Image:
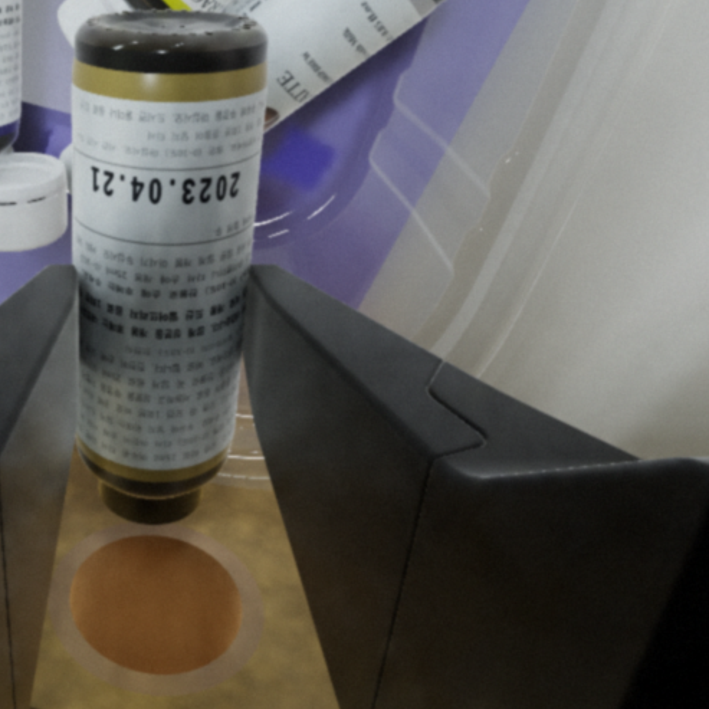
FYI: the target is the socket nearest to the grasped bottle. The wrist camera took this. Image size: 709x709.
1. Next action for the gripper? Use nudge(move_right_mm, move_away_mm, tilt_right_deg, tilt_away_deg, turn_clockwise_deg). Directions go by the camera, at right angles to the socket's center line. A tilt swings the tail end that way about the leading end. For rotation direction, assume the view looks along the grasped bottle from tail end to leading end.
nudge(1.8, -6.2, 1, 0, 0)
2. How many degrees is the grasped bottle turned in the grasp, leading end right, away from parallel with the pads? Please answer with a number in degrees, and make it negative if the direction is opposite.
-1
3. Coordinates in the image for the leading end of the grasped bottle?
[150, 488]
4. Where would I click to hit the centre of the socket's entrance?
[155, 598]
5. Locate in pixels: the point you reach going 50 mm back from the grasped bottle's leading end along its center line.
[164, 179]
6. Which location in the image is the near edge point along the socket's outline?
[151, 674]
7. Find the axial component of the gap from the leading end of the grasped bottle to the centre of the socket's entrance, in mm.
16.2 mm
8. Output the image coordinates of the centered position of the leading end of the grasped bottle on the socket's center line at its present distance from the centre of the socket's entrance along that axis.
[160, 517]
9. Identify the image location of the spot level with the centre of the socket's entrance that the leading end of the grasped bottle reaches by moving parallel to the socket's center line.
[145, 566]
